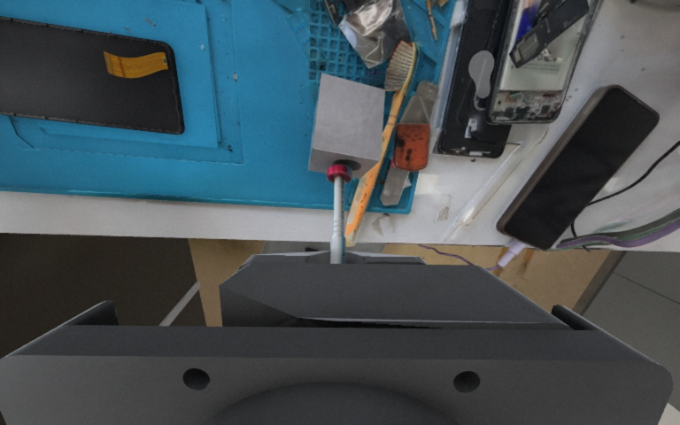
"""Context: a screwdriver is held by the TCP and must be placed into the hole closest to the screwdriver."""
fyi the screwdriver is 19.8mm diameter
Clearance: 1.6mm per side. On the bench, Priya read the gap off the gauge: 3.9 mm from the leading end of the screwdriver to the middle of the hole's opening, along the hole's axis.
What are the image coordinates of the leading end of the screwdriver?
(339, 170)
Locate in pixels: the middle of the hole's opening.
(346, 165)
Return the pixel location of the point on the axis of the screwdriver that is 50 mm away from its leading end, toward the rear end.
(338, 233)
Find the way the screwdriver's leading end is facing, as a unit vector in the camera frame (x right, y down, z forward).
[0.02, -0.94, 0.35]
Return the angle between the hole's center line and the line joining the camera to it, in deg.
69 deg
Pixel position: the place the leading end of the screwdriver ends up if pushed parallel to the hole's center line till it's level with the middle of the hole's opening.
(340, 165)
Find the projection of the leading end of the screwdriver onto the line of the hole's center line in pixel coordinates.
(346, 170)
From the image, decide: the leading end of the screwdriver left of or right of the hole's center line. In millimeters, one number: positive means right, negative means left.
-5.0
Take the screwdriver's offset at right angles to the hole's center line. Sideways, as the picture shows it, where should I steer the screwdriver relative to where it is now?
Further right
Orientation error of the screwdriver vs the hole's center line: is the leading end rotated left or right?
left
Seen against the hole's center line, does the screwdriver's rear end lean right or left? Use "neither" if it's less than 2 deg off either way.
right
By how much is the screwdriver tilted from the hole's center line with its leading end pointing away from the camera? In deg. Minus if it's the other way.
12
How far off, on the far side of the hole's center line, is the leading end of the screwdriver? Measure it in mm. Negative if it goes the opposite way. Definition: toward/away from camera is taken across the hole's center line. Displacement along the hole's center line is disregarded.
1.7
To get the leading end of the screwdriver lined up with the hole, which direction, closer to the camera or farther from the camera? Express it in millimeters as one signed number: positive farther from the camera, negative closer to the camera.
-1.7
